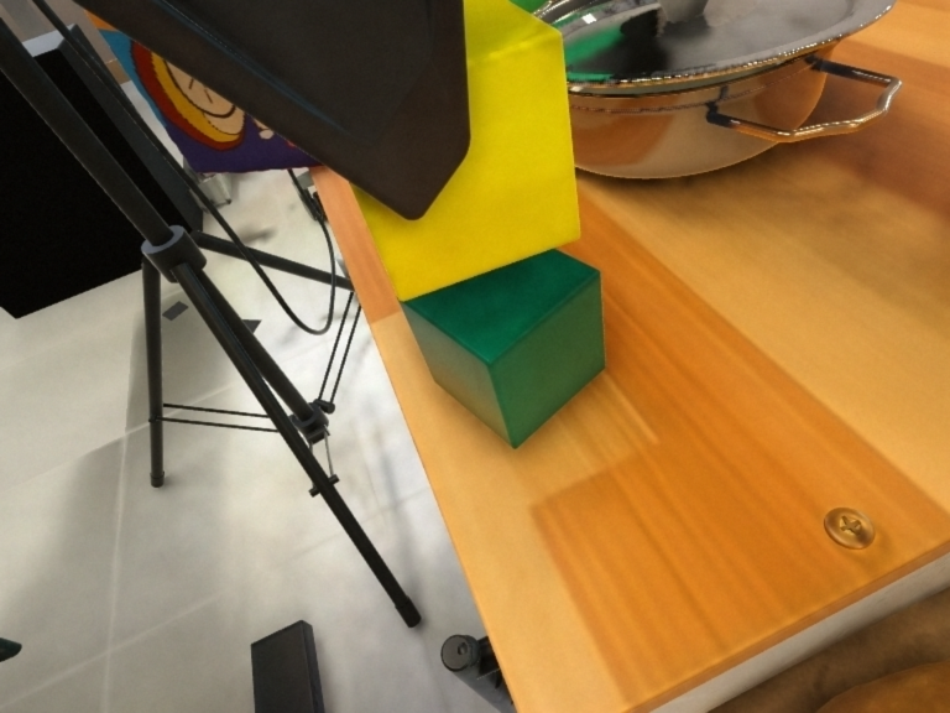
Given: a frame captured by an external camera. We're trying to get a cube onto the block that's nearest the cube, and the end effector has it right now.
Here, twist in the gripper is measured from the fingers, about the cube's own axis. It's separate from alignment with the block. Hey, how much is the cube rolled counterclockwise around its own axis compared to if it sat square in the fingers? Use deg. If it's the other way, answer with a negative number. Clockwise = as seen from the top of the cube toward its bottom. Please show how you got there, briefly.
Across its bottom, its midline runs from (386, 254) to (548, 197)
Square in the fingers, that would run from (390, 262) to (541, 191)
So it's rolled about 10° clockwise
=> -10

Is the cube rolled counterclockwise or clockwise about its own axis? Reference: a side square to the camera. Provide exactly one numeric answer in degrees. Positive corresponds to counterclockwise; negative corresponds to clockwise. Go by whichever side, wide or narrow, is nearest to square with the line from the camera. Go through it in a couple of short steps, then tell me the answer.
Across its bottom, its midline runs from (386, 254) to (548, 197)
Square to the camera, that would run from (385, 249) to (551, 201)
So it's rolled about 7° counterclockwise
=> +7

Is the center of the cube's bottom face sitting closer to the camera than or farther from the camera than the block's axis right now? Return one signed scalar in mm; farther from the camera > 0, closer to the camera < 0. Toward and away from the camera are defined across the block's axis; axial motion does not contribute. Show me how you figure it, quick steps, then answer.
Bottom at (467, 225), block at (493, 281)
Gap along the axis ≈ 14.7 mm
Pushed straight on, it lands at (485, 288)
Its miss has a component of 4.5 px closer to the camera
Scale that way ≈ 3.37 px/mm
Offset = 4.5 / 3.37 = 1.3 mm
=> -1.3

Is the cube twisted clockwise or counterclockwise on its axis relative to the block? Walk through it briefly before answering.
Across its bottom, its midline runs from (386, 254) to (548, 197)
Matched to the block, that would run from (399, 270) to (529, 184)
So it's rolled about 24° clockwise
=> clockwise

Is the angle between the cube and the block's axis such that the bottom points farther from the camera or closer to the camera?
closer

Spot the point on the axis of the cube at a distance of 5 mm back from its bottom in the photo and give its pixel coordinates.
(460, 199)

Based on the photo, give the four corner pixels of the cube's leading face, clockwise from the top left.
(375, 214), (521, 163), (582, 239), (400, 304)

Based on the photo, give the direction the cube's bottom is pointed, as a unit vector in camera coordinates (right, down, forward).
[0.22, 0.68, 0.70]
